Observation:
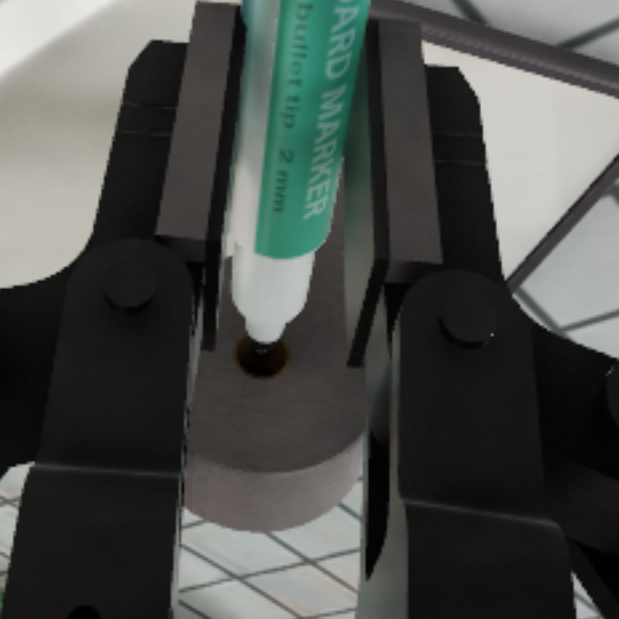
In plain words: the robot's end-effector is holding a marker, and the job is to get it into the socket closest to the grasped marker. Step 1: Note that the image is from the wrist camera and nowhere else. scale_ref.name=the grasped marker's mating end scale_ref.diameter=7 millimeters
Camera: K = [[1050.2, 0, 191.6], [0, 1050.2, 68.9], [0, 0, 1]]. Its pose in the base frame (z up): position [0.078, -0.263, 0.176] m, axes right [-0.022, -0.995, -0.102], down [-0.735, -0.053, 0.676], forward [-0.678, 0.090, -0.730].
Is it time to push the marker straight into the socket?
Yes. It's lined up and straight, so slide it straight in.
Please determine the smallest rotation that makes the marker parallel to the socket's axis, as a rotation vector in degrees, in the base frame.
[0, 0, 0]
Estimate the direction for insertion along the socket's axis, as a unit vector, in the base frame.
[-1.00, 0.05, 0.00]
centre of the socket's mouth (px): (261, 354)
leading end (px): (261, 349)
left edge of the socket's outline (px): (236, 350)
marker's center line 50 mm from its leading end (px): (286, 147)
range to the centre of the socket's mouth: 18.6 cm
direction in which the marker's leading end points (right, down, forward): [-0.02, 0.73, 0.68]
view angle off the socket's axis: 32°
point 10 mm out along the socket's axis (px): (266, 321)
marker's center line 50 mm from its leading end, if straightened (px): (288, 148)
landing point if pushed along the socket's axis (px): (260, 356)
